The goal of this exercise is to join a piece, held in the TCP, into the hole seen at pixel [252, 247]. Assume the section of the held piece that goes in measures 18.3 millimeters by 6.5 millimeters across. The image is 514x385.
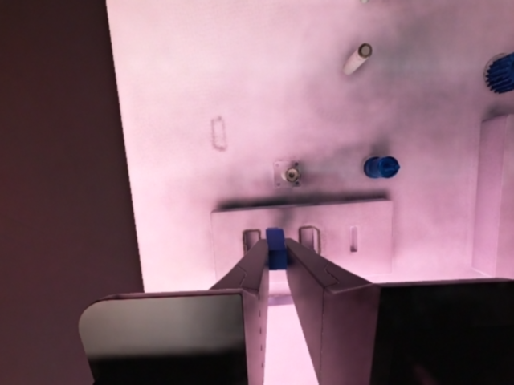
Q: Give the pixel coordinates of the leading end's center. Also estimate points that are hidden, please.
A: (273, 242)
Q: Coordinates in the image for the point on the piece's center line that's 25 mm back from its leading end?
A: (277, 259)
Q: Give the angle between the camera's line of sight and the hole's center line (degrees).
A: 21 deg
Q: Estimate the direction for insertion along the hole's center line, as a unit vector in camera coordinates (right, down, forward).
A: [-0.04, -0.11, 0.99]
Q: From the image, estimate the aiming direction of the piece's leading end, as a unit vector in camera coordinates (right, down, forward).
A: [0.00, -0.07, 1.00]
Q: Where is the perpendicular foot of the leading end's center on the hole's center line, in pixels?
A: (252, 252)
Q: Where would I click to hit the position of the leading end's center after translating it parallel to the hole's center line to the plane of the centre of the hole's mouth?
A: (271, 238)
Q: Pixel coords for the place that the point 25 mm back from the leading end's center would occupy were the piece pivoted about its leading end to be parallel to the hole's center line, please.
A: (279, 261)
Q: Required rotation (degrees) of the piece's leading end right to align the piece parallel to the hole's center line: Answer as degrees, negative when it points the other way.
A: -1
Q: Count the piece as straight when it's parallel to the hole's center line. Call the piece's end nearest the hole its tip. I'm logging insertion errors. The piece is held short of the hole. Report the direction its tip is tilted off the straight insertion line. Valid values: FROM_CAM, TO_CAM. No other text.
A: FROM_CAM
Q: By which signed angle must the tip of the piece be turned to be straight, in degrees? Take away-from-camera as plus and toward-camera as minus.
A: -3°
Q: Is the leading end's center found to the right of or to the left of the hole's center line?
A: Right
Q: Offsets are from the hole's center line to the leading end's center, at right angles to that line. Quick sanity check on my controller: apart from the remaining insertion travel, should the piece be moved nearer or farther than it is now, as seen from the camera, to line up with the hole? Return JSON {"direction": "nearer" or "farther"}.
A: {"direction": "farther"}
